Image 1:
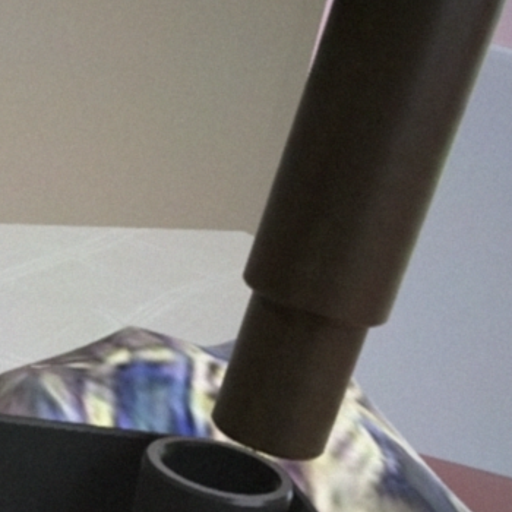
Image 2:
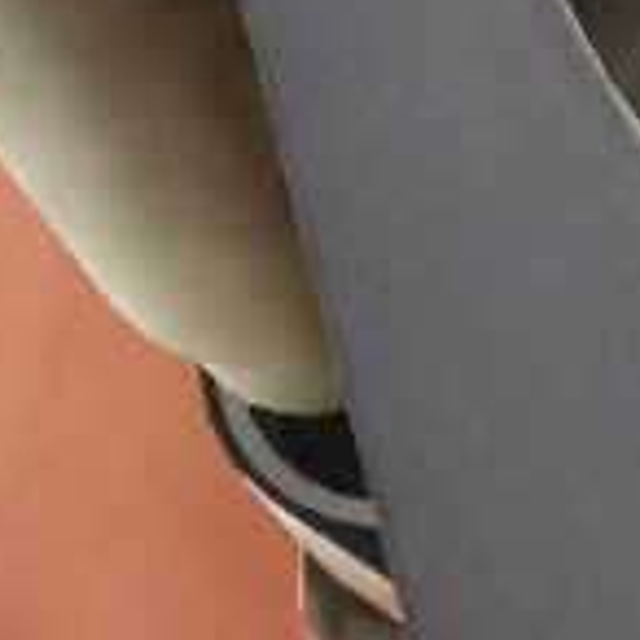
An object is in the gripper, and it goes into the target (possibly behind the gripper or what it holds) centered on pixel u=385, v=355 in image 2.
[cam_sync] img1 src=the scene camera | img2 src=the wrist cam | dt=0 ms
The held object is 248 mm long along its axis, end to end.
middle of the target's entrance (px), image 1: x=219, y=467
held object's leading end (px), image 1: x=265, y=437
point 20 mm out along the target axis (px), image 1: x=262, y=306
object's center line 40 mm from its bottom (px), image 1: x=383, y=100
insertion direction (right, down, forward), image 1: [-0.18, 0.93, 0.34]
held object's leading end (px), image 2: x=310, y=281
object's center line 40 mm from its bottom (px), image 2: x=169, y=36
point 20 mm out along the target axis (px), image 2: x=356, y=270
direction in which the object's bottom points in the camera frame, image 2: [0.19, 0.36, 0.92]
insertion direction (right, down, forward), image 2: [0.13, 0.32, 0.94]
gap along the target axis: 4.7 mm
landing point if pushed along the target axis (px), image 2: x=318, y=300
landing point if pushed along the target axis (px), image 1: x=255, y=473
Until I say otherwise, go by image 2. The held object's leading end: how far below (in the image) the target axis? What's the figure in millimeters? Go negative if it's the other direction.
-2.9
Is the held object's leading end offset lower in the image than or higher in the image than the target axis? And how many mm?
higher, 2.9 mm
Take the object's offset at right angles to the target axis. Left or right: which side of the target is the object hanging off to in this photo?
left
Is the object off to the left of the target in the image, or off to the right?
It's off to the left.
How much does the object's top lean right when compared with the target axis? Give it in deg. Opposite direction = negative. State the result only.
-3
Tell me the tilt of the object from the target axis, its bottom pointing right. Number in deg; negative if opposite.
3
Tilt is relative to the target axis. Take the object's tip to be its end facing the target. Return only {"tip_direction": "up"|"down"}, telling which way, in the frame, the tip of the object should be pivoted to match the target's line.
{"tip_direction": "up"}
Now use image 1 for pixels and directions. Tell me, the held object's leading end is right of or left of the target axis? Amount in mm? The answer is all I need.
right, 4.2 mm
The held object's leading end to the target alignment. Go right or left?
left
